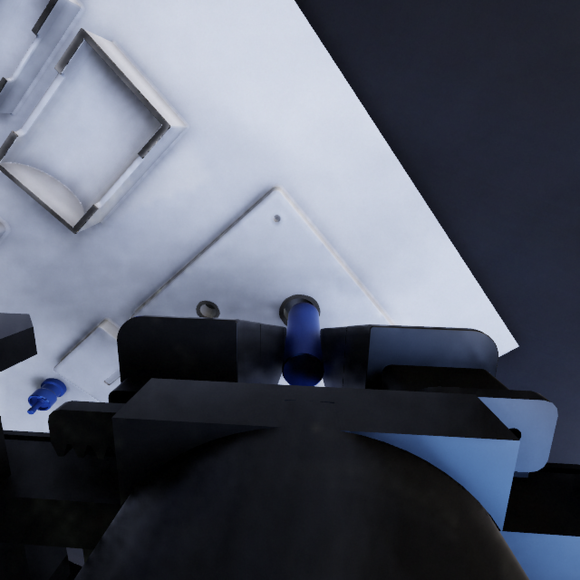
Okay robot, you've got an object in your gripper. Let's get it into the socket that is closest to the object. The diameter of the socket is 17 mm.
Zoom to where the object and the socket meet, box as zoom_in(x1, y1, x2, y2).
zoom_in(220, 280, 380, 440)
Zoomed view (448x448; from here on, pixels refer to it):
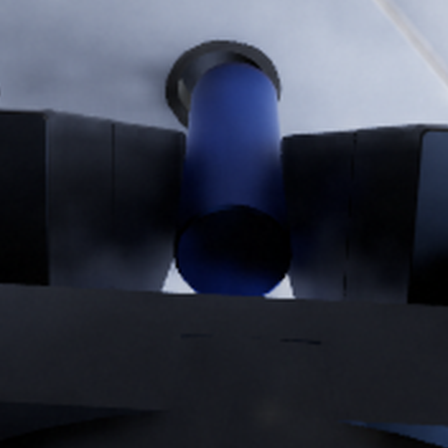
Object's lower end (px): [234, 100]
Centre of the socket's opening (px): [223, 90]
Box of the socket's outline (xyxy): [178, 50, 268, 128]
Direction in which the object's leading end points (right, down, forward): [0.04, -0.35, 0.93]
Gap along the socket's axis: 3 mm
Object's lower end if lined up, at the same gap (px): [223, 97]
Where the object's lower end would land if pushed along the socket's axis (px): [234, 93]

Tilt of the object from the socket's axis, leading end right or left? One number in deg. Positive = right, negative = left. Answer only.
1

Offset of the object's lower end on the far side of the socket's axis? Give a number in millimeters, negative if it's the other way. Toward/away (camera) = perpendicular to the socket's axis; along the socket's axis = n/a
1

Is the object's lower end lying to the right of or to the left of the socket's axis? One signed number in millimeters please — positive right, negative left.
2

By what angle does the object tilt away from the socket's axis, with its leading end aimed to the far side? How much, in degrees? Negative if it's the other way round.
6

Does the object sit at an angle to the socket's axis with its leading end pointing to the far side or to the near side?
Far side
